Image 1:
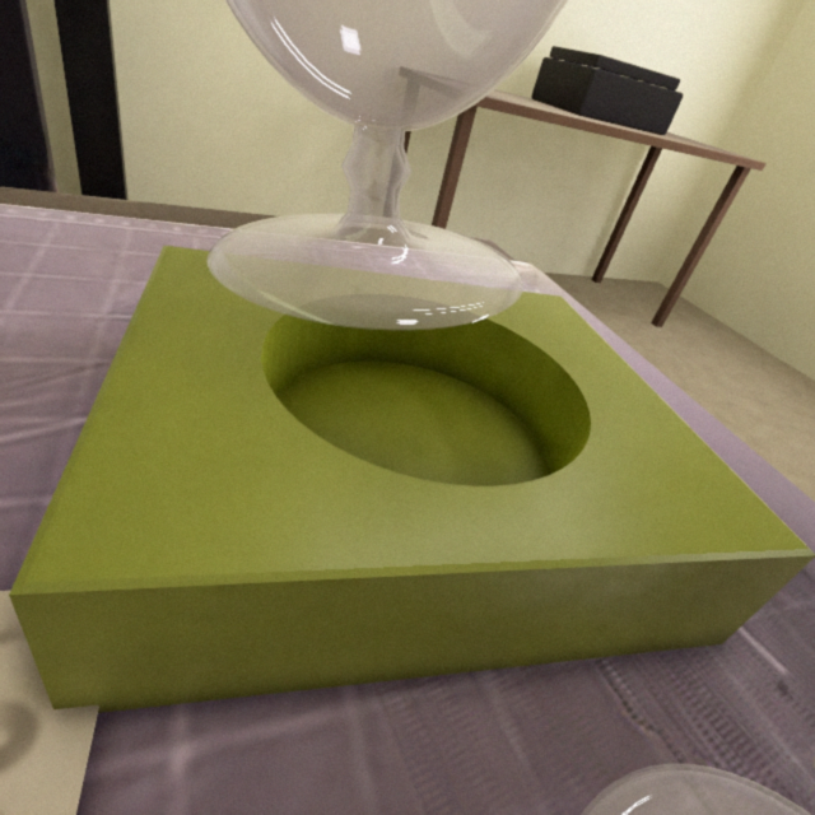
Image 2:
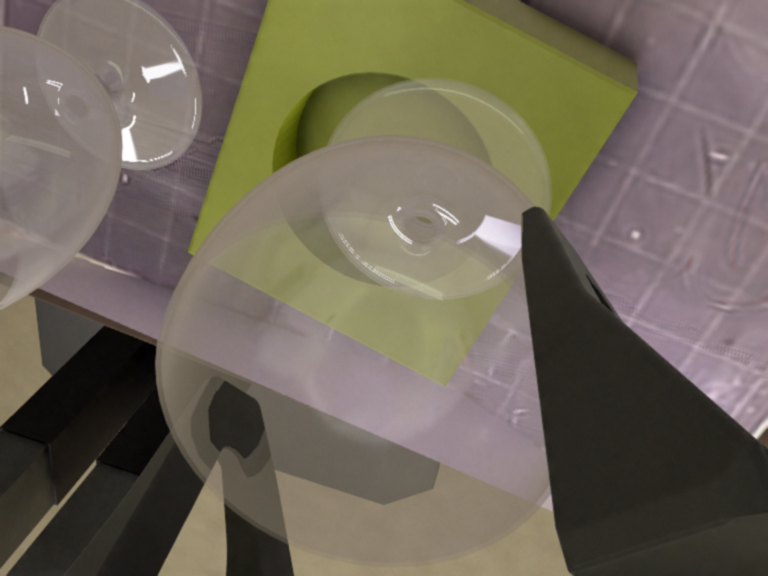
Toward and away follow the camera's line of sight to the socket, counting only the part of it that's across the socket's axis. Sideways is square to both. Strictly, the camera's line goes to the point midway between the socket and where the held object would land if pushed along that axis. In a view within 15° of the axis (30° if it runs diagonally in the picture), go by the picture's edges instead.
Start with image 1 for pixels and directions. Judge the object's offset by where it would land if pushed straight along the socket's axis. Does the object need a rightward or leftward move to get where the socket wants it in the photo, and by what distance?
Rightward, 18 mm

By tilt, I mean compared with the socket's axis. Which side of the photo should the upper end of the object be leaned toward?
The right.

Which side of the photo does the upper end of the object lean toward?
The left.

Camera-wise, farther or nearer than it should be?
Farther

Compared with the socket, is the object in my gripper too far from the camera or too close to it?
It's too far from the camera.
